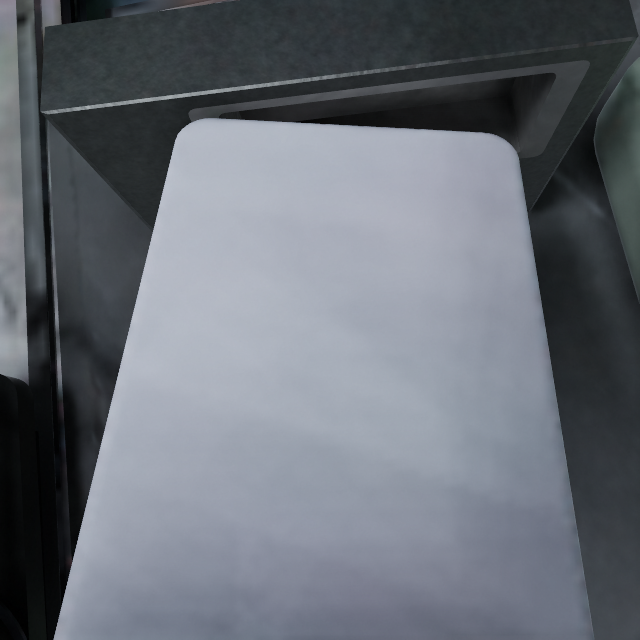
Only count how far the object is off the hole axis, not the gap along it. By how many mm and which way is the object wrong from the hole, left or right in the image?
11 mm left

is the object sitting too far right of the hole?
no

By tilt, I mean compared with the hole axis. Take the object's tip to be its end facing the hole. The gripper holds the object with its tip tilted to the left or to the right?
The tip is tilted to the right.

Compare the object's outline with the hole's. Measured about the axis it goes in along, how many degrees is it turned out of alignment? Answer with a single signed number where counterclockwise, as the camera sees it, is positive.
-6 degrees

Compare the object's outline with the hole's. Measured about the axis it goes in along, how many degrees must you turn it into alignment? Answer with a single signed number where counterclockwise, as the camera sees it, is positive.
+6 degrees

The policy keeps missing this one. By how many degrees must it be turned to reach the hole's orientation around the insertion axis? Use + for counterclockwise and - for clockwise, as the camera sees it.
6°

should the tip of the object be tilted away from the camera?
no

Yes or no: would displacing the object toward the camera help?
No

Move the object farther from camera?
Yes

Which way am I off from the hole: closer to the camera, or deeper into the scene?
Closer to the camera.
